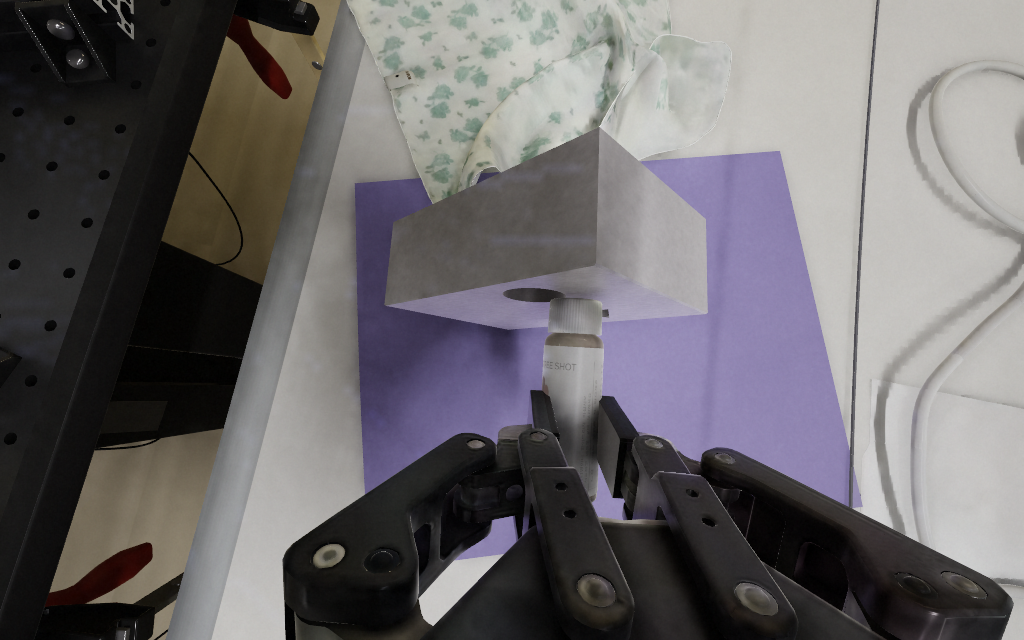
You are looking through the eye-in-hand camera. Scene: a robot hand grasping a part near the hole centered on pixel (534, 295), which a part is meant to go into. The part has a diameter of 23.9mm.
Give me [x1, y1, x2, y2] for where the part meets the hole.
[460, 250, 730, 520]
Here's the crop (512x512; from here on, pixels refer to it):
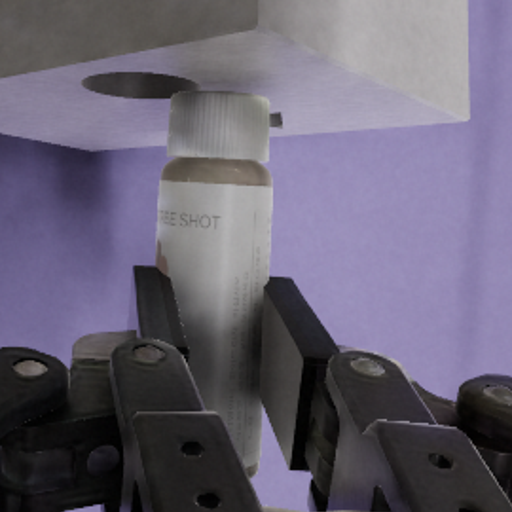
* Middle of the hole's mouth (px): (140, 86)
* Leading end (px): (220, 96)
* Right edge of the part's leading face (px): (269, 98)
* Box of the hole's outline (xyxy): [80, 71, 201, 99]
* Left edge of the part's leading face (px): (170, 93)
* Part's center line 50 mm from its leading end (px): (208, 332)
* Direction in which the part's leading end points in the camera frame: [0.06, -1.00, 0.05]
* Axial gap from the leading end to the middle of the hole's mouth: 3 mm
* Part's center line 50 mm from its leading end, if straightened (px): (212, 336)
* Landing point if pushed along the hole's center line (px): (220, 83)

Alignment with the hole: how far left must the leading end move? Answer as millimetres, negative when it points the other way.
17

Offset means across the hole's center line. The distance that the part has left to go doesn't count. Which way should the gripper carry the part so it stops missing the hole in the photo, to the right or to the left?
It should carry it to the left.

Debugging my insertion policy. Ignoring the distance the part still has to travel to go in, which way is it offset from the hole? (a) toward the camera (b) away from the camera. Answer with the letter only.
a

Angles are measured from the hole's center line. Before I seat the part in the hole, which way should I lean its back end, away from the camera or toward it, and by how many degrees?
Toward the camera, by 6 degrees.

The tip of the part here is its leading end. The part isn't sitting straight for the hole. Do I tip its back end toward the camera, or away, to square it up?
Toward
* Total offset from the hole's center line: 18 mm
